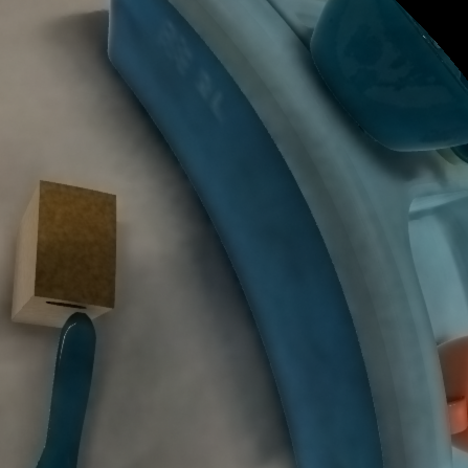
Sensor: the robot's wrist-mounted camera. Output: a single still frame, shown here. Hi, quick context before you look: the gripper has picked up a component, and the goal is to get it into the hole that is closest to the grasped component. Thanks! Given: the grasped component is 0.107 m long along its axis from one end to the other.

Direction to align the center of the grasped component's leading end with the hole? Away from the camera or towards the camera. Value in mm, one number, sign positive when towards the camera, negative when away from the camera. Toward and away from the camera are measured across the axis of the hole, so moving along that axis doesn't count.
4

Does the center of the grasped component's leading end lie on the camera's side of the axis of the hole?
no

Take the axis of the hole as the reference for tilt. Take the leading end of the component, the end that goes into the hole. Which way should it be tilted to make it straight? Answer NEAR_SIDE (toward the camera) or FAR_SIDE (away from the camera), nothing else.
FAR_SIDE

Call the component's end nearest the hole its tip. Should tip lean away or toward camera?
away

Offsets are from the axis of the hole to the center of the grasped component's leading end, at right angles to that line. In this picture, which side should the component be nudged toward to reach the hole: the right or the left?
It should be nudged toward the left.

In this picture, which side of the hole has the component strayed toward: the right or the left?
It has strayed toward the right.

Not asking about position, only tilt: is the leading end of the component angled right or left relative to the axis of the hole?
right

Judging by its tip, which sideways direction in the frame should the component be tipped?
Left
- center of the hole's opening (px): (66, 305)
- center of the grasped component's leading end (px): (80, 312)
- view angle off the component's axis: 88 degrees
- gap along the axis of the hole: 1 mm
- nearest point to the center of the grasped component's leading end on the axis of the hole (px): (66, 308)
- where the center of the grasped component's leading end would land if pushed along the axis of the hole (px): (81, 309)
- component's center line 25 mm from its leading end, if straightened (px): (75, 386)
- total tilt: 11 degrees
